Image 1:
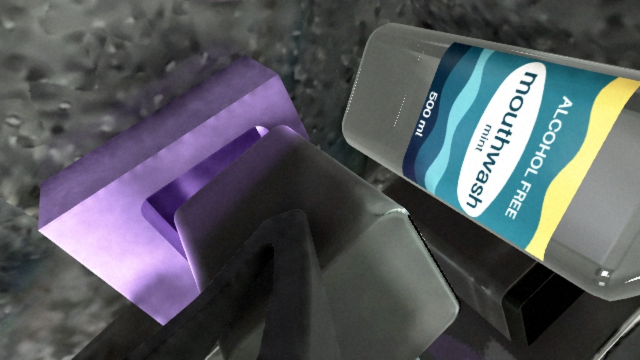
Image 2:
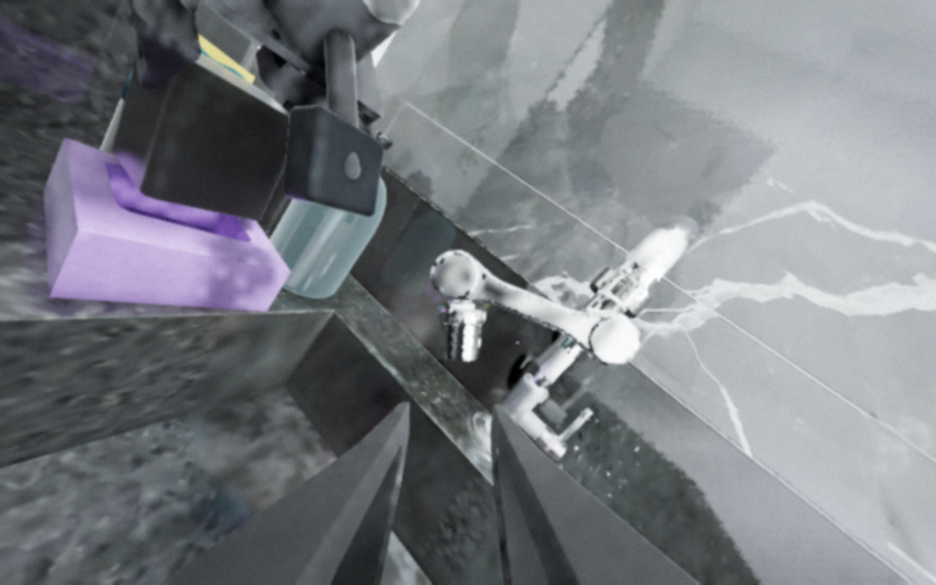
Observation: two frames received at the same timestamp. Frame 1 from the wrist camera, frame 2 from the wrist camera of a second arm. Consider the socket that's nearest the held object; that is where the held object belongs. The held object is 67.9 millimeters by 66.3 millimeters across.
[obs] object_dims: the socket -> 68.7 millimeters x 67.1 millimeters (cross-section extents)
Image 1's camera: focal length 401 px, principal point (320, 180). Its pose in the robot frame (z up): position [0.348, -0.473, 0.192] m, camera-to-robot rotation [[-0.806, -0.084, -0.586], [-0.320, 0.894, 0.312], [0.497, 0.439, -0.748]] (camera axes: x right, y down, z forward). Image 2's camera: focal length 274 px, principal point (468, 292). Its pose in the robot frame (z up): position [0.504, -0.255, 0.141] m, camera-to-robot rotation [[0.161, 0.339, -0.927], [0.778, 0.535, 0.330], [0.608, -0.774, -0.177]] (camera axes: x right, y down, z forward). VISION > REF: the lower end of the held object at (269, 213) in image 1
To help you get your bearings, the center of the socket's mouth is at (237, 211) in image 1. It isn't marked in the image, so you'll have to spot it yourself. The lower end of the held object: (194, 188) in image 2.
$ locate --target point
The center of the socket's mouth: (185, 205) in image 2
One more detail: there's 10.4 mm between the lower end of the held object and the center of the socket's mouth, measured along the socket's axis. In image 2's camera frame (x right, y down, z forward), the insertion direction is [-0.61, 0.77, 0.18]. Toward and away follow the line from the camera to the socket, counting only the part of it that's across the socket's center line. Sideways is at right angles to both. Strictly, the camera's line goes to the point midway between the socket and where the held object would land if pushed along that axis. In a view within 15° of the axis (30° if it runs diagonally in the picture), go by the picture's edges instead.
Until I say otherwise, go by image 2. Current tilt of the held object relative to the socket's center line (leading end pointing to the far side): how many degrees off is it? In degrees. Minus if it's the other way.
2

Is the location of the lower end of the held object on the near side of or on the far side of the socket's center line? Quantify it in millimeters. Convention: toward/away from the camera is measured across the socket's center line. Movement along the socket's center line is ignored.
12.4 mm to the far side

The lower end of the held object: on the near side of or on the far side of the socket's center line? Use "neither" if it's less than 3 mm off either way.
Far side

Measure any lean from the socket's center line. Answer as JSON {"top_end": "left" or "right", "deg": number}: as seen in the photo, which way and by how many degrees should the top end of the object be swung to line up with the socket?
{"top_end": "right", "deg": 5}

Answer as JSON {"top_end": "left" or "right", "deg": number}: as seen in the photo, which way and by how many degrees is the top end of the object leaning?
{"top_end": "left", "deg": 5}

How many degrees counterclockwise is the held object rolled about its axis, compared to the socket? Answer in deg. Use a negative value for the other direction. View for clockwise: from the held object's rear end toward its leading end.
7

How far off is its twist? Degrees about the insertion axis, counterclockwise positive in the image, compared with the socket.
+7
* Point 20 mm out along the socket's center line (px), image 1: (253, 233)
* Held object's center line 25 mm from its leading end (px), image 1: (289, 239)
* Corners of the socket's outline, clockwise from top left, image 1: (133, 207), (262, 120), (316, 215), (216, 290)
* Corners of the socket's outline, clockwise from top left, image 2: (103, 159), (228, 203), (253, 244), (117, 208)
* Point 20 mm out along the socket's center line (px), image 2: (196, 182)
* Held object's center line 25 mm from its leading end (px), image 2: (205, 158)
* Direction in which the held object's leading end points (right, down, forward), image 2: [-0.57, 0.78, 0.26]
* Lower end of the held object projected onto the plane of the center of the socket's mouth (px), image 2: (188, 199)
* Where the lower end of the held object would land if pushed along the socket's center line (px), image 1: (261, 203)

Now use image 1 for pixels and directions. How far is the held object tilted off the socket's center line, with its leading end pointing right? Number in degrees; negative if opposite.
0
